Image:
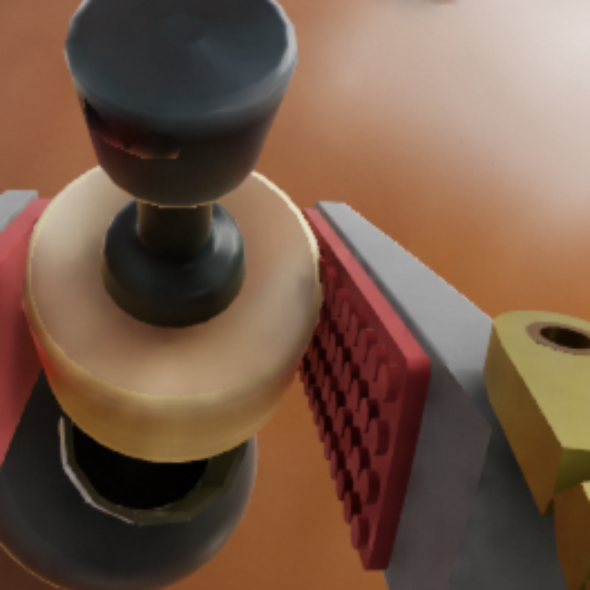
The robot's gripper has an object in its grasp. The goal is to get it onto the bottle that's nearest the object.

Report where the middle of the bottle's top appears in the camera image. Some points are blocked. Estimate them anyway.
(156, 431)

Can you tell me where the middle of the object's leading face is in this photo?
(170, 342)

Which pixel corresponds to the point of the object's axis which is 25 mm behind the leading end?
(173, 249)

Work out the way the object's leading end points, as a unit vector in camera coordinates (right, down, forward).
[-0.05, 0.44, 0.90]

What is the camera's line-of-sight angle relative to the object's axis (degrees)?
26°

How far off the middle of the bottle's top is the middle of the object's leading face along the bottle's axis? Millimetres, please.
Unclear from nearly end-on: about 11 to 24 mm. A side view would settle it.

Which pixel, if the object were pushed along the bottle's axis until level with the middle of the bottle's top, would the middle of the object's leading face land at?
(151, 363)

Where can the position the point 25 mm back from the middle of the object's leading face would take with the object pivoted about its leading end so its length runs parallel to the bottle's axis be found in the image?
(211, 298)

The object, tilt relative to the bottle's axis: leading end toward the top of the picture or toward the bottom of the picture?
Down

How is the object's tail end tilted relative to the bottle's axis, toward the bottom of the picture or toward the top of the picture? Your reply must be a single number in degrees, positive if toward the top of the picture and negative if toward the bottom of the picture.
14

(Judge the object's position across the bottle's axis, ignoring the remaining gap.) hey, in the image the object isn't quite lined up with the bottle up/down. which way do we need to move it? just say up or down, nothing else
down

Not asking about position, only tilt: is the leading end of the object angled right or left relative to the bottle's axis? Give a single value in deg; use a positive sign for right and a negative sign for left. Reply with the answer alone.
10

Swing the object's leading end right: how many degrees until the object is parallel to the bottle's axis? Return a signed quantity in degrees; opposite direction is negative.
-10
